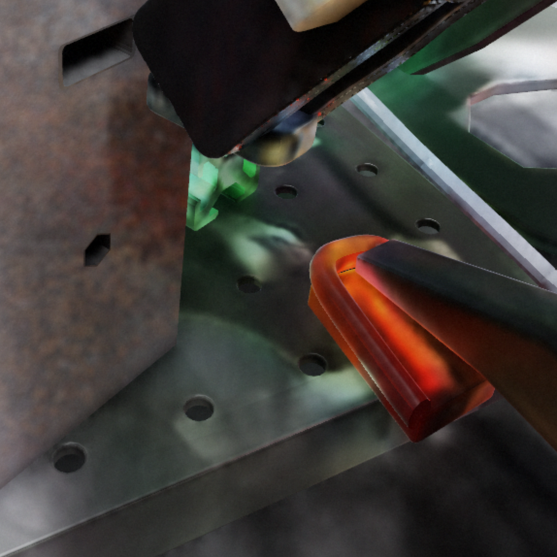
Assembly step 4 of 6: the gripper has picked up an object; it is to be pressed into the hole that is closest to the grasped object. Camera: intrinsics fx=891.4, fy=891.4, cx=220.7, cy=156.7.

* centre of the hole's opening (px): x=98, y=51
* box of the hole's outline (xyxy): [62, 16, 133, 88]
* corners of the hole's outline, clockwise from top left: x=62, y=46, x=133, y=16, x=132, y=56, x=62, y=88
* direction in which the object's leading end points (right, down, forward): [-0.77, -0.40, 0.49]

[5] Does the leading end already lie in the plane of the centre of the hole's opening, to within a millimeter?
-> no
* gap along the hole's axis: 6 mm
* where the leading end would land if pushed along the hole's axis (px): x=136, y=62
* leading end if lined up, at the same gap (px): x=128, y=66
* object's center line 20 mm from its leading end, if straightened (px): x=277, y=131

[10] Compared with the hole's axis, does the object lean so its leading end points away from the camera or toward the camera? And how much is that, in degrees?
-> away, 0.7°

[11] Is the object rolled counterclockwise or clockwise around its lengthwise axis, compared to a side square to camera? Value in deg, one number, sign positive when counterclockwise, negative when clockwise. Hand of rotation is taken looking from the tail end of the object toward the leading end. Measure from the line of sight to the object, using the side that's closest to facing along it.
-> +33.7

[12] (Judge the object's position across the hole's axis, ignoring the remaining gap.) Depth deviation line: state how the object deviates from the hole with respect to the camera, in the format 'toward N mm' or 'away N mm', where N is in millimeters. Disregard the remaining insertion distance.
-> away 9 mm

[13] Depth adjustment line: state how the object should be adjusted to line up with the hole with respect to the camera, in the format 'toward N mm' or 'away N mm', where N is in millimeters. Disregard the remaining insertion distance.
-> toward 9 mm

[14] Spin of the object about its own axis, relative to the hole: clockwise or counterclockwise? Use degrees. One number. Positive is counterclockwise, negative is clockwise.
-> -2.5

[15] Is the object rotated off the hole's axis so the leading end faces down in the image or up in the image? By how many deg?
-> 0.0°
